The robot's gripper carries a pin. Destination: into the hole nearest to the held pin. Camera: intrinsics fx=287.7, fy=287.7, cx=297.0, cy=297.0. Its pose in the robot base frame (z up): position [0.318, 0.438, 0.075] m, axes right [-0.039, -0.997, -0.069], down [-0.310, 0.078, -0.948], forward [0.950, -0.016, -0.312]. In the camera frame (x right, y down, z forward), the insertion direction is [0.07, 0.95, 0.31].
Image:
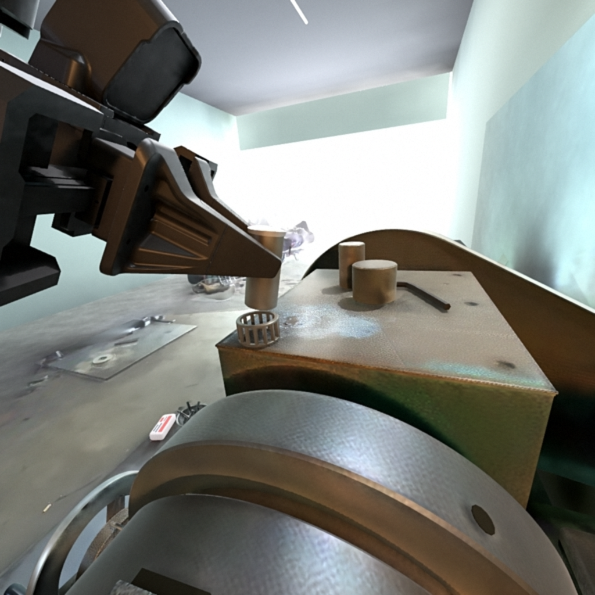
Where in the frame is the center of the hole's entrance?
x=257, y=317
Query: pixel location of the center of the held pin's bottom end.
x=260, y=304
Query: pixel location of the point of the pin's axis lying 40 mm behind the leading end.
x=266, y=238
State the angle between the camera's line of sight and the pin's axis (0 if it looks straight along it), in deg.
68 degrees
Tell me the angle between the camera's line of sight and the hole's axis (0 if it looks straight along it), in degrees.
69 degrees
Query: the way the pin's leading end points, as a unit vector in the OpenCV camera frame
[-0.12, 0.94, 0.33]
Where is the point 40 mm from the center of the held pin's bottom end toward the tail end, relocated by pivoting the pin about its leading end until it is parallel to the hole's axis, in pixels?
x=253, y=238
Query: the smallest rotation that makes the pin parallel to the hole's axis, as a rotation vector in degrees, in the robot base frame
[-11, 2, 0]
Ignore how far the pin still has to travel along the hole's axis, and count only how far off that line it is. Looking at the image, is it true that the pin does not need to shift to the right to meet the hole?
Yes
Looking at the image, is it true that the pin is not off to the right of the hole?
No
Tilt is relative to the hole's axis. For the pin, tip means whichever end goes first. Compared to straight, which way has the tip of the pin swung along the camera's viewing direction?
Away from the camera
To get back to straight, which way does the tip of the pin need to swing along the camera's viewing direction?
Toward the camera
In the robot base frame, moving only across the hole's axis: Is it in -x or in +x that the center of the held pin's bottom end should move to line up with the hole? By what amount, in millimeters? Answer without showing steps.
-x, 10 mm
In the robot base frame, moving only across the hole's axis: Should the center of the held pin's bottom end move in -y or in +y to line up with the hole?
+y
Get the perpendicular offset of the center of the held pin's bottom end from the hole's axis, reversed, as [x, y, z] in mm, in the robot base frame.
[-10.0, 1.7, 0.0]
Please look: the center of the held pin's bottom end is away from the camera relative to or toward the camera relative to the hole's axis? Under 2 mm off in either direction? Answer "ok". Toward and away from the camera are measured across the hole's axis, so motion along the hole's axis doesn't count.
Away
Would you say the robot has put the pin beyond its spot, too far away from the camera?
Yes
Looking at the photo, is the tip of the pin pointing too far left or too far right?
It's pointing too far left.
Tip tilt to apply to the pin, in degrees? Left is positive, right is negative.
-10°
